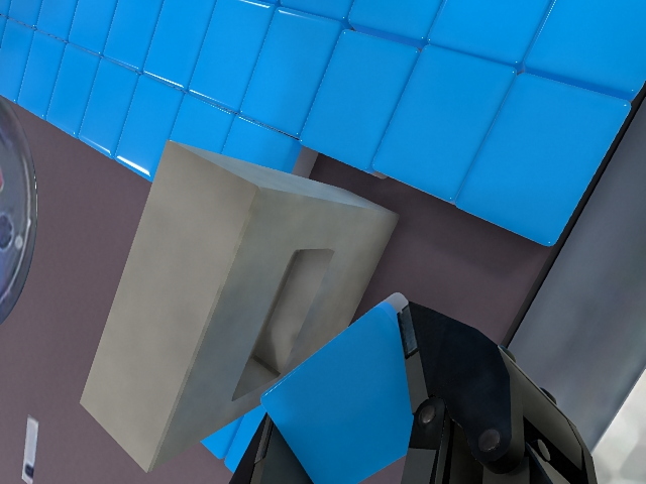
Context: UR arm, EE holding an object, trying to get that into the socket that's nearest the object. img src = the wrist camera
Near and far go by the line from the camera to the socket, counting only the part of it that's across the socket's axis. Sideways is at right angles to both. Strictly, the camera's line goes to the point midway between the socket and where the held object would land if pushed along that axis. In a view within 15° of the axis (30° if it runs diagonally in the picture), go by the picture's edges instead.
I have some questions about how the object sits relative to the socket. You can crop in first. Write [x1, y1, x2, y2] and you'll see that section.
[120, 104, 500, 484]
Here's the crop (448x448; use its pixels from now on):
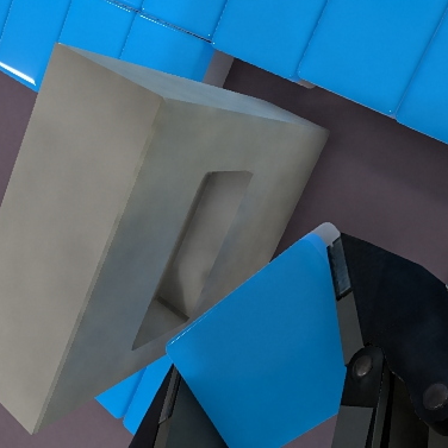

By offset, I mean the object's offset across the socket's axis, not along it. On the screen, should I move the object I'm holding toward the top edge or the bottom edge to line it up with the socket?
bottom

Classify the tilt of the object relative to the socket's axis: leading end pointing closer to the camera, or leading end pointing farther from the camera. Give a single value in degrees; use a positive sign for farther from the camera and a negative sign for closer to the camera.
-15

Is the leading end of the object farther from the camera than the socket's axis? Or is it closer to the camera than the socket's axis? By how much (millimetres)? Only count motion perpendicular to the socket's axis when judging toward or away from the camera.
3.9 mm farther

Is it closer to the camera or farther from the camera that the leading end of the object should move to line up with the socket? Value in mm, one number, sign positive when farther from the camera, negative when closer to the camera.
-3.9

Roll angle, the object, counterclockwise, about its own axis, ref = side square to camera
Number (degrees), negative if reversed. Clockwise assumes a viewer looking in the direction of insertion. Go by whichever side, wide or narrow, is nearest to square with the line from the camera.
27

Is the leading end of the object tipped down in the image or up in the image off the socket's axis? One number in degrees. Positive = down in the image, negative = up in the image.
-21

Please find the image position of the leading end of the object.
[247, 281]

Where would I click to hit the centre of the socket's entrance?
[195, 256]

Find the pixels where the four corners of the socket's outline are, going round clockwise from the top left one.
[204, 171], [255, 170], [188, 321], [128, 353]

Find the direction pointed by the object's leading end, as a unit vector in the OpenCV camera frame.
[-0.60, -0.78, 0.21]

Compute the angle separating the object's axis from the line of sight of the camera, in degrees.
89

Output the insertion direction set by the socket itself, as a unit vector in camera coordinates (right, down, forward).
[-0.80, -0.44, 0.40]

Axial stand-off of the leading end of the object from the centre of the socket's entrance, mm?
15.2 mm

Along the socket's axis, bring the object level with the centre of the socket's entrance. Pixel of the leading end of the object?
[204, 252]
